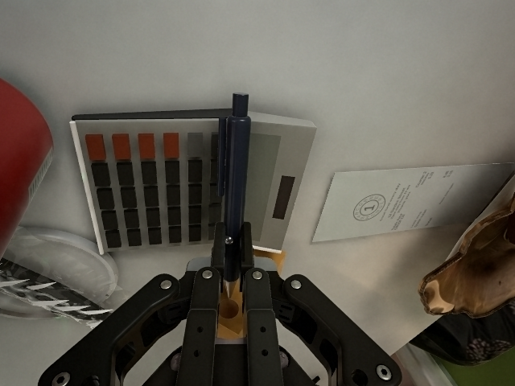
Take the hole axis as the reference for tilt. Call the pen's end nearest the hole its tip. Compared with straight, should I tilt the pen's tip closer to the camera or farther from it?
Farther from the camera.
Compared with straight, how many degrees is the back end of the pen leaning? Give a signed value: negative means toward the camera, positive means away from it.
+11°
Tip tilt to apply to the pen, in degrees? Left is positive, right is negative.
+2°
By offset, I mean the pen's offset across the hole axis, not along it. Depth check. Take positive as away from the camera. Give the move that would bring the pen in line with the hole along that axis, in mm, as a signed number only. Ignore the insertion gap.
-7.9
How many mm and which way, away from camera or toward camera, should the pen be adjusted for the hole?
7.9 mm toward the camera.
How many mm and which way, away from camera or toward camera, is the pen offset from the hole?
7.9 mm away from the camera.
